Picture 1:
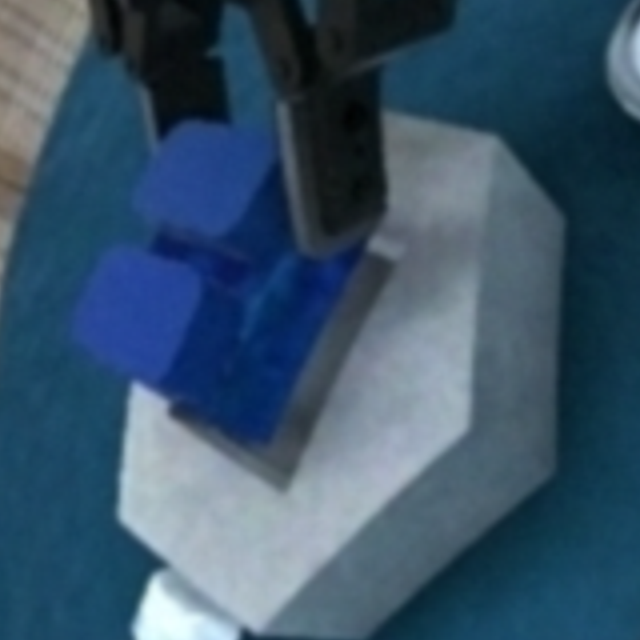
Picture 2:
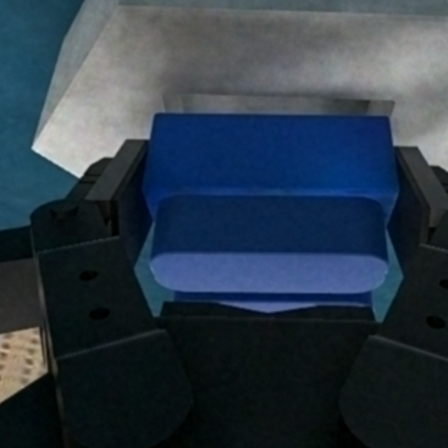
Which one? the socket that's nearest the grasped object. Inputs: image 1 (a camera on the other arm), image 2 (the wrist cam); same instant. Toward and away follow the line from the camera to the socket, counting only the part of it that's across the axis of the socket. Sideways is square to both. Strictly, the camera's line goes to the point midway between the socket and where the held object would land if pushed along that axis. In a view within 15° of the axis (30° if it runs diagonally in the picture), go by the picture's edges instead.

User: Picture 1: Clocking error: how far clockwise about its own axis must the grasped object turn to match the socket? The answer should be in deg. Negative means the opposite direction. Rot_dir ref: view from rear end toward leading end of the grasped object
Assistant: 2
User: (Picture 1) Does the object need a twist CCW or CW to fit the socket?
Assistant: It needs a 2° twist CW.
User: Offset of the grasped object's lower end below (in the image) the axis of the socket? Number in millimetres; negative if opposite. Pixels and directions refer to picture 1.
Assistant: -6.2
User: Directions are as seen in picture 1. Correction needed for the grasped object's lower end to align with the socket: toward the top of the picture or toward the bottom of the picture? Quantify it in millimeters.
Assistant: down, 6.2 mm
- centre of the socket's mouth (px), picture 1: (271,333)
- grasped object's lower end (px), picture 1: (259,298)
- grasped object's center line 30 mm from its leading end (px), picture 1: (180,250)
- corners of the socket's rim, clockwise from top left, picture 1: (270,199), (407,244), (286,495), (165,415)
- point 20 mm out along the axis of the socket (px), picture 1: (220,307)
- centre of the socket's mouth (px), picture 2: (275,156)
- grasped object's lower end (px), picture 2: (272,171)
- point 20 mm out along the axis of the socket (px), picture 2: (274,216)
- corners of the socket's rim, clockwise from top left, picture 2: (161,93), (396,99), (360,204), (182,200)
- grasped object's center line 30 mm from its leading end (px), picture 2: (270,272)
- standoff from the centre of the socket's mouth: 8.6 mm
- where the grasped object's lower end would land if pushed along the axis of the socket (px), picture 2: (272,146)
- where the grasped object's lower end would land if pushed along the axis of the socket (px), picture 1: (280,309)
